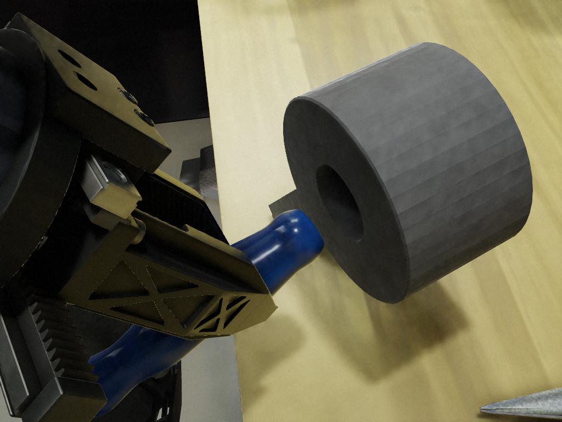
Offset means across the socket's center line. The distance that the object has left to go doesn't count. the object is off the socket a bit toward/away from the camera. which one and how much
away, 3 mm
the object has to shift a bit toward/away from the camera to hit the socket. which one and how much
toward, 3 mm
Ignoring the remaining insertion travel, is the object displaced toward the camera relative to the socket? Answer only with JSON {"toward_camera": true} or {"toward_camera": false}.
{"toward_camera": false}
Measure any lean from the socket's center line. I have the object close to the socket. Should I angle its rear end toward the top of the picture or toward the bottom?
Top
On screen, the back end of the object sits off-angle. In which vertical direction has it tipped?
Down
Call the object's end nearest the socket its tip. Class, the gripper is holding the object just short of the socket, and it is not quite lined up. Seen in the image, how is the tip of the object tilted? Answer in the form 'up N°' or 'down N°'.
up 9.2°
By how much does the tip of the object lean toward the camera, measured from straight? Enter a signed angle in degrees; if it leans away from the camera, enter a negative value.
8.3°
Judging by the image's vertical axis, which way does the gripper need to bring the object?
Up
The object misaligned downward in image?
Yes
